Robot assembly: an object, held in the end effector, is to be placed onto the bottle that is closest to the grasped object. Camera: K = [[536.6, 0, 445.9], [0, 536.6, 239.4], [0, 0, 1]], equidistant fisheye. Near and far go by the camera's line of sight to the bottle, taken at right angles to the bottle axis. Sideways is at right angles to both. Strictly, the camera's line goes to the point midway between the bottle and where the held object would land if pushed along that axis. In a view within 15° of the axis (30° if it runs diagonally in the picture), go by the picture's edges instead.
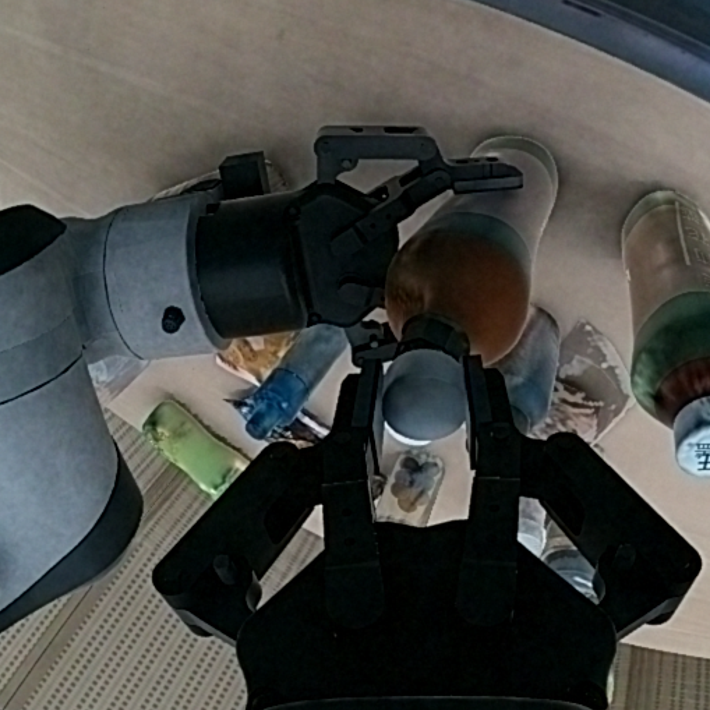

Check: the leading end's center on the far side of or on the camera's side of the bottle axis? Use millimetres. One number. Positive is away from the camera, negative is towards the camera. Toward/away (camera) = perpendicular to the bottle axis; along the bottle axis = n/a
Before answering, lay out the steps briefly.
Leading end at (424,381), bottle at (423,364)
Gap along the axis ≈ 4.1 mm
Pushed straight on, it lands at (427,374)
Its miss has a component of 6.9 px away from the camera
Scale that way ≈ 2.0 px/mm
Offset = 6.9 / 2.0 = 3.4 mm
So: +3.4
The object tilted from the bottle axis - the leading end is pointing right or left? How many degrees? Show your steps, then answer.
Leading end at (424,381)
10 mm back along its center line: (424,398)
If it were straight, that would be at (416,398)
The difference has a component of 7.4 px right
At about 2.87 px/mm, that's 7.4 / 2.87 = 2.6 mm
Its rear end leans asin(2.6 / 10) = 15° that way, so its leading end points left
So: 15 degrees left
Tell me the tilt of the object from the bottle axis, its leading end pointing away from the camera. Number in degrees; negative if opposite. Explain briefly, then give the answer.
Leading end at (424,381)
10 mm back along its center line: (424,398)
If it were straight, that would be at (416,398)
The difference has a component of 2.8 px towards the camera
At about 2.0 px/mm, that's 2.8 / 2.0 = 1.4 mm
Its rear end leans asin(1.4 / 10) = 8° that way, so its leading end points away from the camera
So: +8
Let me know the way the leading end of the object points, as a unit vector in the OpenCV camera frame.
[-0.04, -0.39, 0.92]
